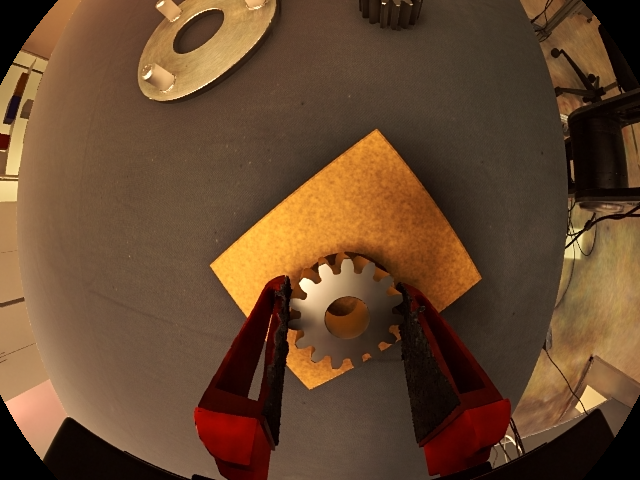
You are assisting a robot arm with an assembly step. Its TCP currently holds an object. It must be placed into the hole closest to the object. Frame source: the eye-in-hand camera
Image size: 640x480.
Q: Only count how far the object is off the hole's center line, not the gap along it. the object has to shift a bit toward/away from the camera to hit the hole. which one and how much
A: away, 1.4 mm
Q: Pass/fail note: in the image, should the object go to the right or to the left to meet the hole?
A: To the right
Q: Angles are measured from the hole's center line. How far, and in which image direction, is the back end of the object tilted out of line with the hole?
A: 9° to the right
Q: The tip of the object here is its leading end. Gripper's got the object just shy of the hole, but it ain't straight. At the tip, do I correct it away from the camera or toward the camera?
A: Toward
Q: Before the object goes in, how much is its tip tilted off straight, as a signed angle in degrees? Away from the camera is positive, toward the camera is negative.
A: +5°
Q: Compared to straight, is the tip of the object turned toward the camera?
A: No
